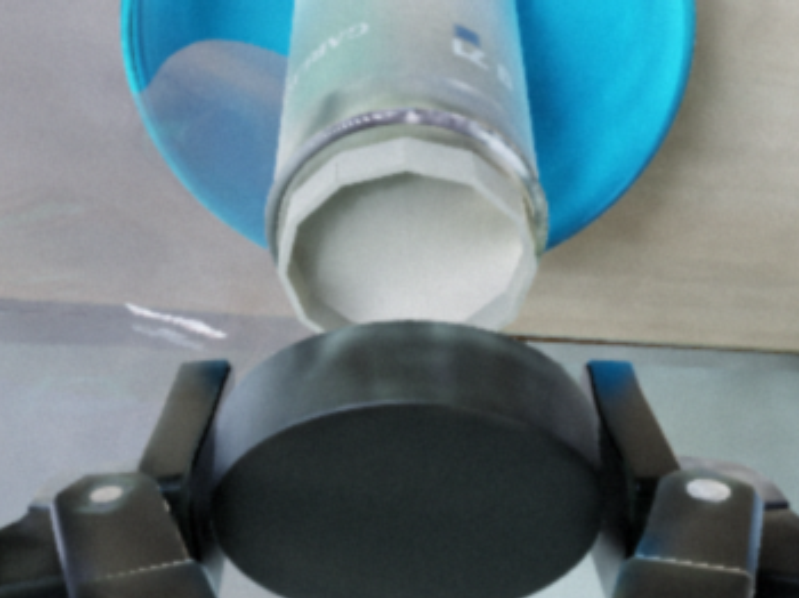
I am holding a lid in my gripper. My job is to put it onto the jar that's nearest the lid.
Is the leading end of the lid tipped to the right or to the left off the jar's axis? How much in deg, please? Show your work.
Leading end at [407, 448]
10 mm back along its center line: [408, 511]
If it were straight, that would be at [408, 508]
The difference has a component of 0.5 px to the right
At about 7.9 px/mm, that's 0.5 / 7.9 = 0.1 mm
Its back end leans asin(0.1 / 10) = 1° that way, so its leading end points to the left
Answer: left, 1 degree
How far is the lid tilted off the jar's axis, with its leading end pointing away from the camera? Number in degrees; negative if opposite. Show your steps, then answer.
If it were straight, the lid would be seen about 49° from end-on
It's seen about 53° from end-on
Its back end leans 53 - 49 = 4° further from the camera, so its leading end points nearer to the camera
Answer: -4
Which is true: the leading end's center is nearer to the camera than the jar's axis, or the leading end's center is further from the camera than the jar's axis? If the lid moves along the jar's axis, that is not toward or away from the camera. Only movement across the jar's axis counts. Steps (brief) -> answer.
Leading end at [407, 448], jar at [407, 272]
Gap along the axis ≈ 52.7 mm
Pushed straight on, it lands at [404, 204]
Its miss has a component of 67.9 px nearer to the camera
Scale that way ≈ 4.78 px/mm
Offset = 67.9 / 4.78 = 14.2 mm
Answer: nearer
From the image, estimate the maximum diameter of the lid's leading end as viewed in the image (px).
382 px
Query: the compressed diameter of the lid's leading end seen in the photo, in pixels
230 px
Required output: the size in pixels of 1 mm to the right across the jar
5.9
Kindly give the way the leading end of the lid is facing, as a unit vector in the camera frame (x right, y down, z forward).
[-0.03, -0.79, 0.61]
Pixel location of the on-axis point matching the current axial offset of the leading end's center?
[410, 515]
